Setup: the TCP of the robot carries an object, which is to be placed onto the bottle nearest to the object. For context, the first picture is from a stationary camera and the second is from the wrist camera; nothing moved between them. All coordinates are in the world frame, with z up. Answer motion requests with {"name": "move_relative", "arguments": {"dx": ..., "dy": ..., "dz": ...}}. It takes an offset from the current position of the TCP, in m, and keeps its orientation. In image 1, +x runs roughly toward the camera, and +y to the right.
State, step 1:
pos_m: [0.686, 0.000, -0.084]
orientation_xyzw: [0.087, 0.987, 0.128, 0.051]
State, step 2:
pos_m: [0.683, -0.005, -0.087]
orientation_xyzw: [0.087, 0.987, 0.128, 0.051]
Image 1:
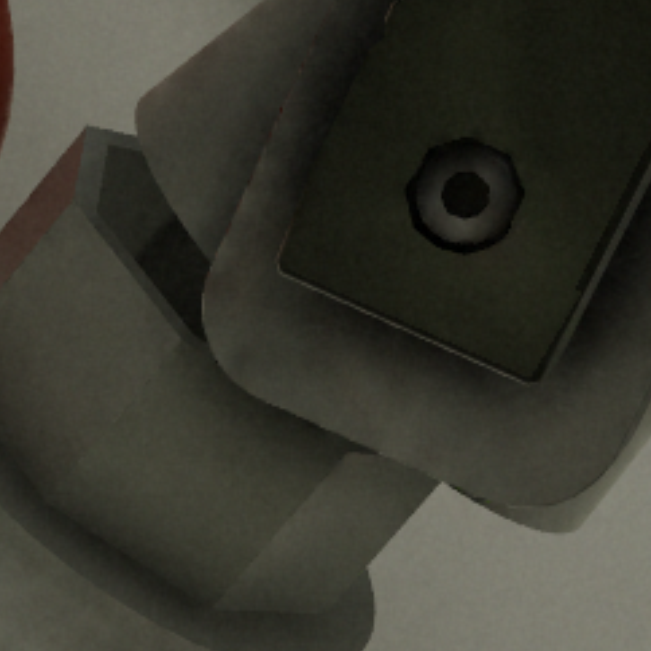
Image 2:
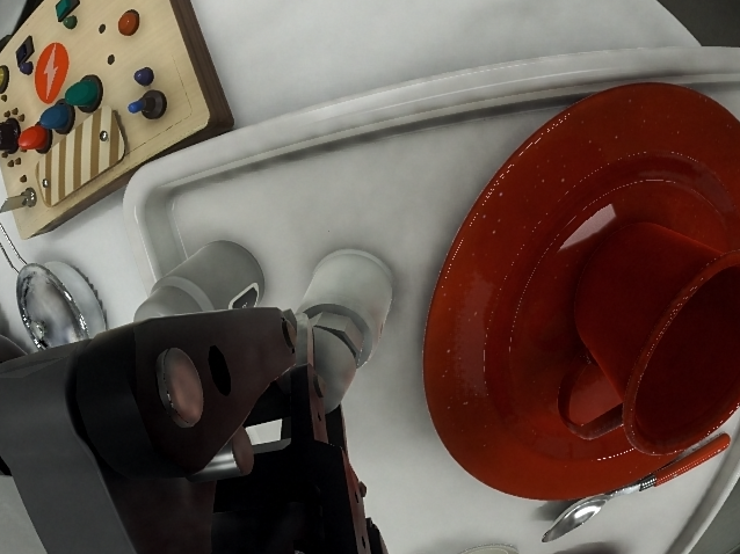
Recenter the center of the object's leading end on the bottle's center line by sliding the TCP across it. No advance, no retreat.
{"name": "move_relative", "arguments": {"dx": 0.000, "dy": -0.004, "dz": 0.000}}
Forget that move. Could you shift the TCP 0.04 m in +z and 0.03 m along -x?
{"name": "move_relative", "arguments": {"dx": -0.030, "dy": 0.000, "dz": 0.040}}
